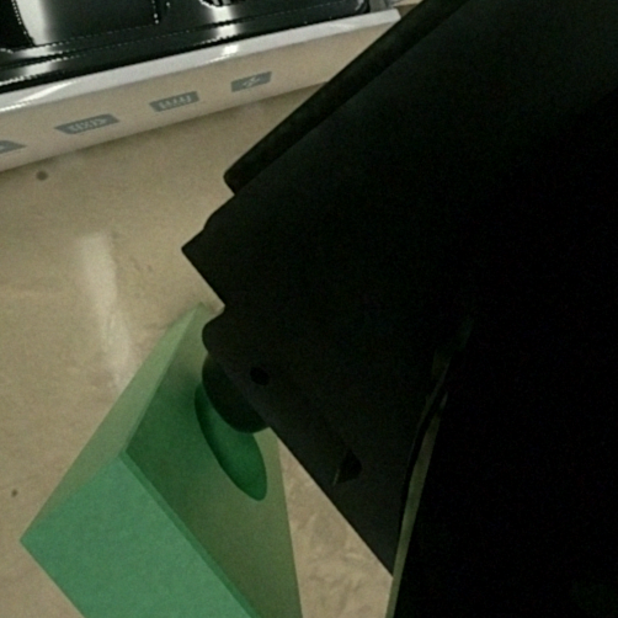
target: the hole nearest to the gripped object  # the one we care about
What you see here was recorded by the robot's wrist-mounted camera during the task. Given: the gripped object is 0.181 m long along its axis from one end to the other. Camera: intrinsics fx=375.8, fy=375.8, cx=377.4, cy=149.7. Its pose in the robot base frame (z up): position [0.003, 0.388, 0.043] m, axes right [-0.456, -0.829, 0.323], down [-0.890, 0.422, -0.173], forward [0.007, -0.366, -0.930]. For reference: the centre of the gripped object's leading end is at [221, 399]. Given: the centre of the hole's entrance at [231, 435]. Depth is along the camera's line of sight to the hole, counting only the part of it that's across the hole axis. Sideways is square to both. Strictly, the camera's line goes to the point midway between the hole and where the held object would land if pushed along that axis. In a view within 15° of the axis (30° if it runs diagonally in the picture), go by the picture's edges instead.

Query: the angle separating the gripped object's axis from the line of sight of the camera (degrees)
70
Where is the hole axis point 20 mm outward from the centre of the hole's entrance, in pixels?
[294, 376]
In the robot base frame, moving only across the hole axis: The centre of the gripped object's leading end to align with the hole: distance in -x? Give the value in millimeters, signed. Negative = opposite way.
8.0
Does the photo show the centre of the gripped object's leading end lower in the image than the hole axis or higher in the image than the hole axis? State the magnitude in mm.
8.8 mm higher
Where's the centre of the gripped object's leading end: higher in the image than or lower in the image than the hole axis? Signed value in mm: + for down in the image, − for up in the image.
-8.8
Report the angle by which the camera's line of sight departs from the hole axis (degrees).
74
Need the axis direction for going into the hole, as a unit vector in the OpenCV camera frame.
[-0.74, 0.56, -0.36]
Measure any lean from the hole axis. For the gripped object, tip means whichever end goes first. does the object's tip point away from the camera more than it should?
yes
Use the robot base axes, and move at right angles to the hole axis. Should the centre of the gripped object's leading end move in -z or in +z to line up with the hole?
+z
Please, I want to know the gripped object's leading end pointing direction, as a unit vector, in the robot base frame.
[-0.18, 0.98, -0.09]
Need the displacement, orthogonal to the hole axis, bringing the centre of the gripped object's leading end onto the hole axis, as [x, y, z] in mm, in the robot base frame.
[-8.0, -1.3, 3.4]
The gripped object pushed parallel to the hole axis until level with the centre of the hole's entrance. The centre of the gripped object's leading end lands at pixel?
[214, 405]
